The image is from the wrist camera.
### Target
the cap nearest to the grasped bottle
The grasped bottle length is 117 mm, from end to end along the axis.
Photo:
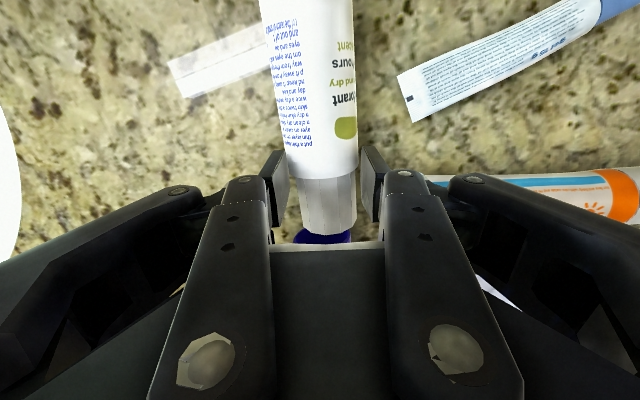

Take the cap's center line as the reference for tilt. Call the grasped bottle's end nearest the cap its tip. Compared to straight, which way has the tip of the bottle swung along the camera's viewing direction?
Away from the camera
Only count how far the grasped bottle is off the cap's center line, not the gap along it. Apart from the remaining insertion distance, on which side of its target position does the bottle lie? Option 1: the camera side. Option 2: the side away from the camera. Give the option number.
1
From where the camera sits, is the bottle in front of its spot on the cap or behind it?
in front
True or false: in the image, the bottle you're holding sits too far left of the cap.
False
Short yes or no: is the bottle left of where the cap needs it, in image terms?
No
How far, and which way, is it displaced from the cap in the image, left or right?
5.9 mm right
